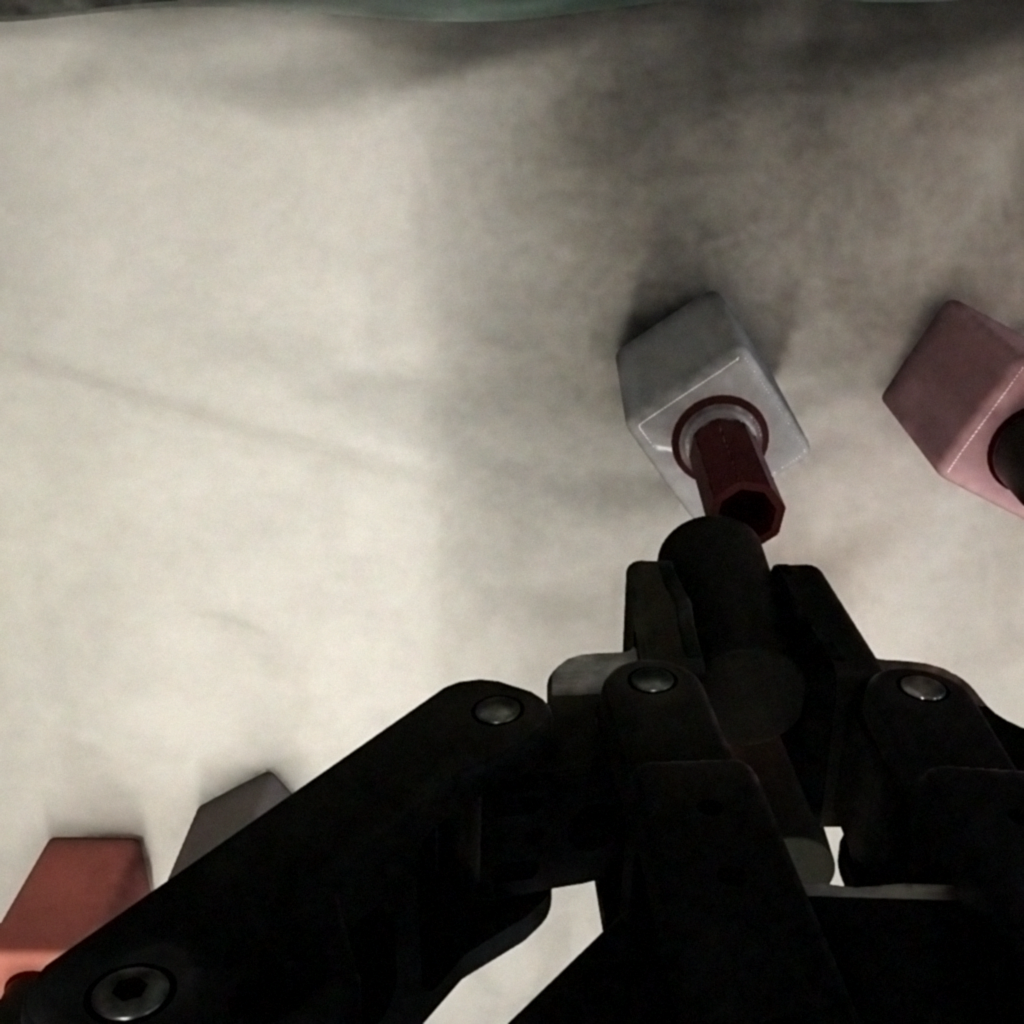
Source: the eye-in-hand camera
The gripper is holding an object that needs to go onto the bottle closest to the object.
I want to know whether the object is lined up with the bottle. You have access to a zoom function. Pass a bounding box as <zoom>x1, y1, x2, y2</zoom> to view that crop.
<zoom>510, 360, 850, 700</zoom>
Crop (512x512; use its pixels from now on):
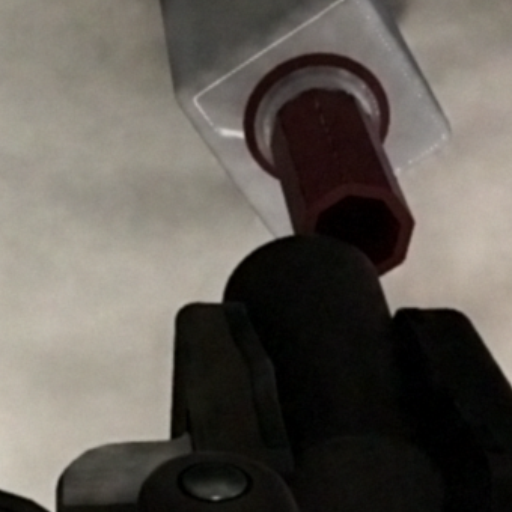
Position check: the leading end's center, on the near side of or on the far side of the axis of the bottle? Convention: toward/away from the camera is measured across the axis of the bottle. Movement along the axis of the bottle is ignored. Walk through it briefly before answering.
Leading end at (301, 300), bottle at (356, 234)
Gap along the axis ≈ 7.2 mm
Pushed straight on, it lands at (293, 269)
Its miss has a component of 16.5 px to the far side
Scale that way ≈ 8.12 px/mm
Offset = 16.5 / 8.12 = 2.0 mm
Final answer: Far side
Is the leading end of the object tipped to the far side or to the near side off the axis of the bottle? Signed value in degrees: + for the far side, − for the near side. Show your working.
If it were straight, the object would be seen about 29° from end-on
It's seen about 33° from end-on
Its rear end leans 33 - 29 = 4° to the far side, so its leading end points to the near side
Final answer: -4
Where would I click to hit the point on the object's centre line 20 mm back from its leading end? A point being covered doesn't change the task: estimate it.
(329, 412)
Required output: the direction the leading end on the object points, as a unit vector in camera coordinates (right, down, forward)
[0.02, -0.50, 0.87]
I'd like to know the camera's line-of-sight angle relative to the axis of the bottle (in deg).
28
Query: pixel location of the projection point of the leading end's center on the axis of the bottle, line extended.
(366, 264)
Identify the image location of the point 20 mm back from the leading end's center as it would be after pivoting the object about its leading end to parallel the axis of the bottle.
(327, 400)
